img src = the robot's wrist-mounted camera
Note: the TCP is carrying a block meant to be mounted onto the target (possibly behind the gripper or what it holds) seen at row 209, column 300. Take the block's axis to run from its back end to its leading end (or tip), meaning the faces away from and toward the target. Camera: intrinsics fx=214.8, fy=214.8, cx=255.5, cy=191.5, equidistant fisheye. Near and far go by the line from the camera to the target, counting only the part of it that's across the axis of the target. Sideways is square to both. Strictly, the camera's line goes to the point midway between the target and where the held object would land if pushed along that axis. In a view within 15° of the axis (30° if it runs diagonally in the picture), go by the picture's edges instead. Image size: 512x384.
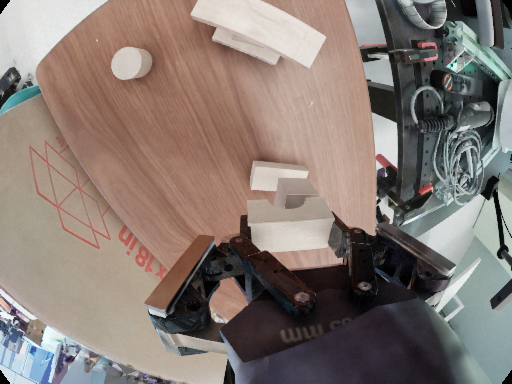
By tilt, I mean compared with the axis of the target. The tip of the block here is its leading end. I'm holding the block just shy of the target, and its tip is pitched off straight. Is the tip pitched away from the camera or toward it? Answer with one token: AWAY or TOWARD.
AWAY

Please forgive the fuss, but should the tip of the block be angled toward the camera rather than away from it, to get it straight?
Yes

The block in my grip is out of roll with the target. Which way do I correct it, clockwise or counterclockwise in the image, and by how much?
Clockwise, by 6°.

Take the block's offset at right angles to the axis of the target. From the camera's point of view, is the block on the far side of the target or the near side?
The near side

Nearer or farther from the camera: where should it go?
farther

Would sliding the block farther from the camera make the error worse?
No

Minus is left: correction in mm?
12.6 mm

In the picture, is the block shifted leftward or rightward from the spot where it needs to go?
It's shifted leftward.

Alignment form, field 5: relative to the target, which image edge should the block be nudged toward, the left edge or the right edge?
Right edge

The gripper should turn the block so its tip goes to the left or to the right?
So the tip goes to the left.

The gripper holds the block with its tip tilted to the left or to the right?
The tip is tilted to the right.

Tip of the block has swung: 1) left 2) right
2
